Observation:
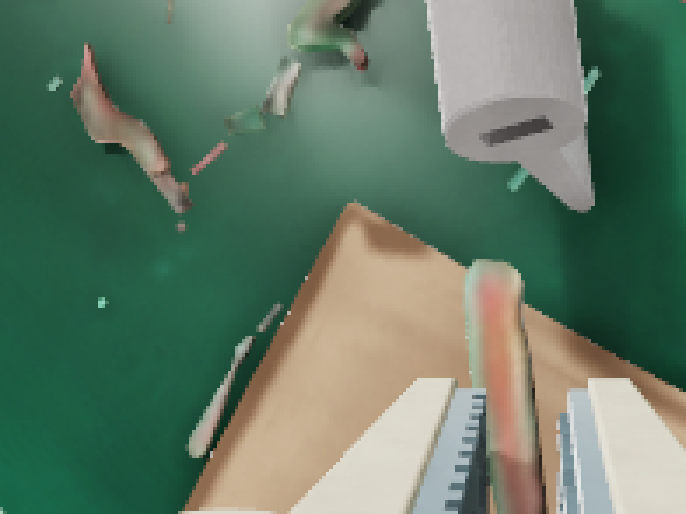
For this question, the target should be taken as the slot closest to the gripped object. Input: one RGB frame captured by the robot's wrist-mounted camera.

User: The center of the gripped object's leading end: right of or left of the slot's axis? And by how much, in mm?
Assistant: left, 5.2 mm

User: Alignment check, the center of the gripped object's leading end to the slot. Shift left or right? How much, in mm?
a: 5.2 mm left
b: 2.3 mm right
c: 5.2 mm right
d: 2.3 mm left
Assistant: c

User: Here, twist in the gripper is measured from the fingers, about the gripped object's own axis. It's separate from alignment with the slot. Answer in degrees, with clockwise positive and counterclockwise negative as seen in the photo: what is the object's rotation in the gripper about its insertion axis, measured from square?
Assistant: -10°

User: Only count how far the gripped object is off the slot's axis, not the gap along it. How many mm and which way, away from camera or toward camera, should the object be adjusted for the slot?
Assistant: 9.0 mm away from the camera.

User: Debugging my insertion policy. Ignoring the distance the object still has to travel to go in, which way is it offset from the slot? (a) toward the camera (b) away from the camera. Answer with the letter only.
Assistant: a

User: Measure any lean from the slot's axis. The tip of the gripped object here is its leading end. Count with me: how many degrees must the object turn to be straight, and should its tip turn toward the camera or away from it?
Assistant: 15 degrees, toward the camera.
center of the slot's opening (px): (516, 131)
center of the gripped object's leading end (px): (488, 261)
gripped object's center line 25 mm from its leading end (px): (514, 465)
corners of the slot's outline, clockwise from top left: (477, 135), (545, 116), (554, 128), (488, 146)
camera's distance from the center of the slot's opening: 13.6 cm
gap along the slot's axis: 17.8 mm
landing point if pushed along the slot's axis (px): (467, 103)
